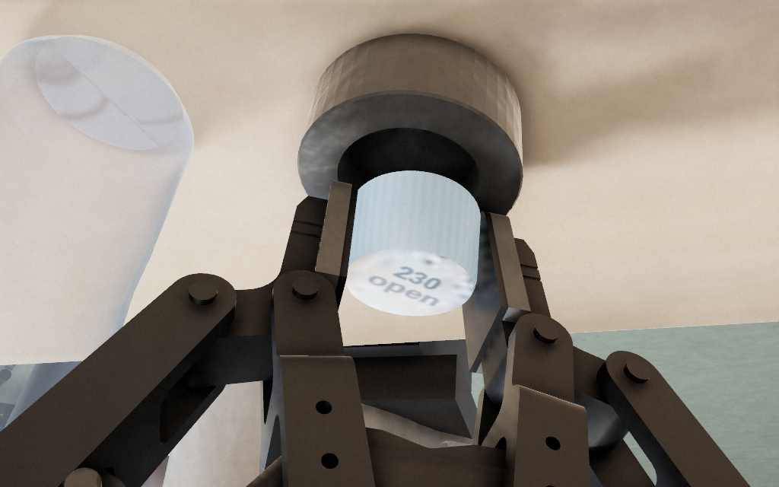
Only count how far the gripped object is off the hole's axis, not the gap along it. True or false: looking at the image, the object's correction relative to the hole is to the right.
False
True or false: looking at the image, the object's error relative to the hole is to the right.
True
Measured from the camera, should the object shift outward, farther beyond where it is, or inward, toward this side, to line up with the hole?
Inward
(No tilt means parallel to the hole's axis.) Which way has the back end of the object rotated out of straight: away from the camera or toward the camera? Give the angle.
Away from the camera, 3°
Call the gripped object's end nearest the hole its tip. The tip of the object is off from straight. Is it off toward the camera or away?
toward
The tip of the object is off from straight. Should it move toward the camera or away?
away
